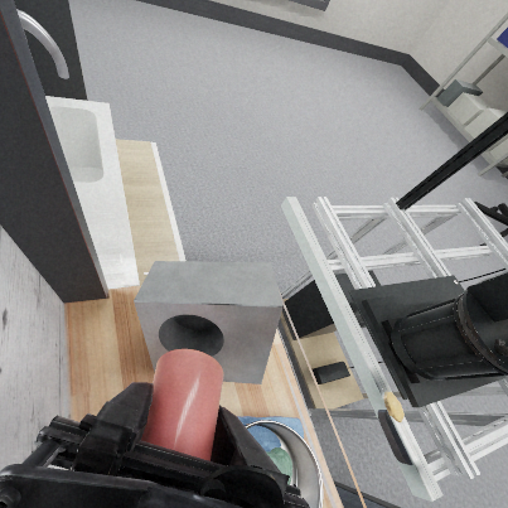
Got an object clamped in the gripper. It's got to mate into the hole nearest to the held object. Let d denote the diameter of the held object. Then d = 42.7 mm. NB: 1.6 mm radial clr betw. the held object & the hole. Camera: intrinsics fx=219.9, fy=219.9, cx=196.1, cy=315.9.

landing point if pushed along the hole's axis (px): (194, 344)
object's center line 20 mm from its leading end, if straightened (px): (184, 402)
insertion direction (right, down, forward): [0.11, -0.66, 0.74]
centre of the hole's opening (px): (190, 339)
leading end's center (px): (189, 372)

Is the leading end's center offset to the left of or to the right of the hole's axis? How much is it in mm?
2.9 mm right

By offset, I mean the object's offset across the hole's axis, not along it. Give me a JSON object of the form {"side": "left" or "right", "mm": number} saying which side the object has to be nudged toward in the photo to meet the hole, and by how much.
{"side": "left", "mm": 2.9}
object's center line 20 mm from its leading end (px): (184, 401)

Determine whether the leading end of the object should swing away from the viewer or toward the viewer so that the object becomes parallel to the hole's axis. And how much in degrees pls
4° toward

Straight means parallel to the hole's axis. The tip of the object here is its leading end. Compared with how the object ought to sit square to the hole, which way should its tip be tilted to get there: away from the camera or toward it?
Toward it

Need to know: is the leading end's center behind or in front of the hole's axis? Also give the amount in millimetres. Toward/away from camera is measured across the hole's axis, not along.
4.6 mm behind

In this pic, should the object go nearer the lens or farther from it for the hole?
Nearer
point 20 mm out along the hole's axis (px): (186, 362)

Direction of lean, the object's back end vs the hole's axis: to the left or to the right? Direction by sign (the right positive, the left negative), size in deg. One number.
-1
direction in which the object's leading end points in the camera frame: [0.13, -0.61, 0.78]
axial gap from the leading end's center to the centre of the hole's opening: 23.4 mm
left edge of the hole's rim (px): (158, 333)
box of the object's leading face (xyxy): [156, 348, 223, 392]
